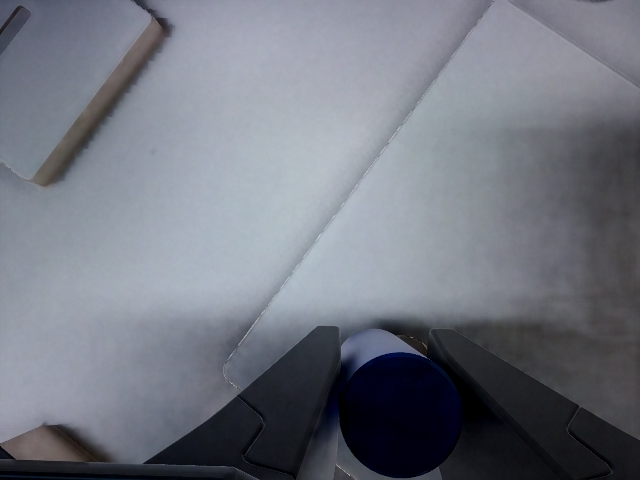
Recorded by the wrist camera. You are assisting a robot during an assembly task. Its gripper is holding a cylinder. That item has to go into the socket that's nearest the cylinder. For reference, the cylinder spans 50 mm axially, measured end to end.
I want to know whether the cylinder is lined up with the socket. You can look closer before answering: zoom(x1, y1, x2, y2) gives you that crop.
zoom(280, 230, 530, 480)
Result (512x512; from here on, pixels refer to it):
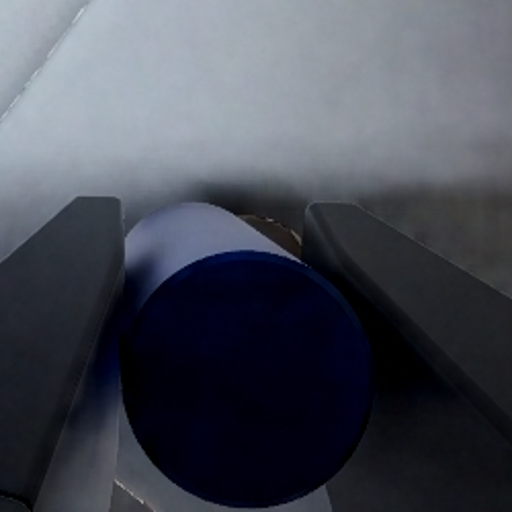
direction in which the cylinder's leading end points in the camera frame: [0.02, 0.08, 1.00]
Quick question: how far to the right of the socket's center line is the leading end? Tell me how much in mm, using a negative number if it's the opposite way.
-5.7
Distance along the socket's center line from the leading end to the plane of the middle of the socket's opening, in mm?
Hard to tell when looking along the axis: probably 0 to 14 mm. A side view would help.
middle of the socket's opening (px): (245, 297)
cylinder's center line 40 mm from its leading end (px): (230, 349)
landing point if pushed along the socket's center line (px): (190, 277)
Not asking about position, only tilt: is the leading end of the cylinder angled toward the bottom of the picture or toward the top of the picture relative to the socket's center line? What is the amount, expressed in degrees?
0°
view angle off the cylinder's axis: 8°
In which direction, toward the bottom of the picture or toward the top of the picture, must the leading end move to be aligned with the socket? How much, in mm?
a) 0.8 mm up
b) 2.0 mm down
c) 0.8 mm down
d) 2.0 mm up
b
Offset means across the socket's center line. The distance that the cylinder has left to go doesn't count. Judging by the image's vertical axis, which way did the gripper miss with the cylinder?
Up
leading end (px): (191, 280)
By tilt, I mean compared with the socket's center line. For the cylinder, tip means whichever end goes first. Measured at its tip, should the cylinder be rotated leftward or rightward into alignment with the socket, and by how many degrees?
Rightward, 3°
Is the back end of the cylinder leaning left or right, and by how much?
Right, 3°
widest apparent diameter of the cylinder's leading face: 159 px
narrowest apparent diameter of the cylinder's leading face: 155 px
